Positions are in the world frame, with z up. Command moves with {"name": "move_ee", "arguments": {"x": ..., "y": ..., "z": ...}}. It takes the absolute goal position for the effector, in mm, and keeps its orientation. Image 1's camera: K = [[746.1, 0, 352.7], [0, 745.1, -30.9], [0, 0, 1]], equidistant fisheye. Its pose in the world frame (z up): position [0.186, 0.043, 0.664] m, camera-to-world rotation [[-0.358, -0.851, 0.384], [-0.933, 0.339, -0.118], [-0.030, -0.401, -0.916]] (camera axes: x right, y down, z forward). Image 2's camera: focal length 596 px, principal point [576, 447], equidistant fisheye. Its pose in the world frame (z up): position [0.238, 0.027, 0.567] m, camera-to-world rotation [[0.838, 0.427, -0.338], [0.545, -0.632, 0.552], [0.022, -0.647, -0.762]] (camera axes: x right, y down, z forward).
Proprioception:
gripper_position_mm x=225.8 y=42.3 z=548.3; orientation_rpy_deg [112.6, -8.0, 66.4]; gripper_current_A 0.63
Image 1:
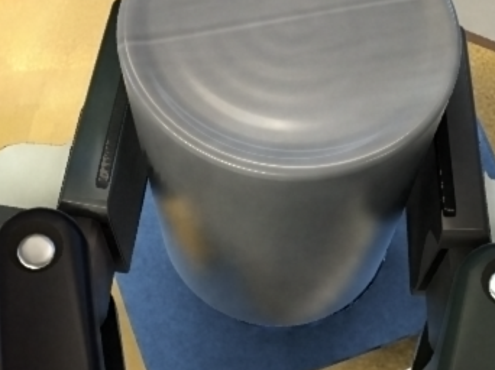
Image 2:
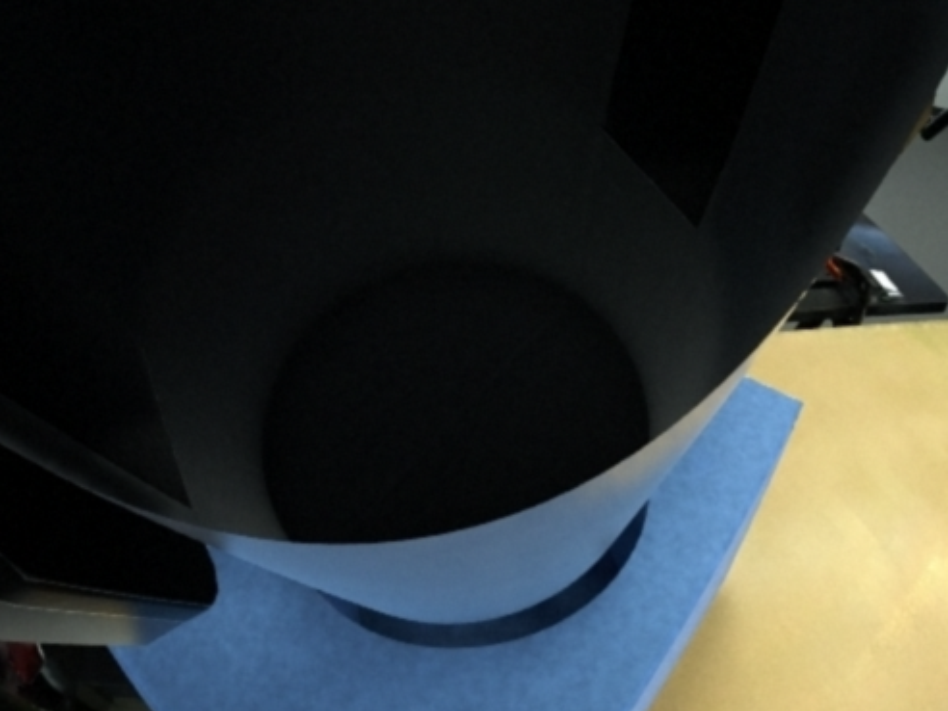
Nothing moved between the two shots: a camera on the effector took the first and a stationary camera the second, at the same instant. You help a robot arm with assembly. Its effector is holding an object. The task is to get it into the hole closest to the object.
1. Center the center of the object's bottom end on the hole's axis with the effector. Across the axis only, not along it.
{"name": "move_ee", "arguments": {"x": 226.0, "y": 42.4, "z": 548.3}}
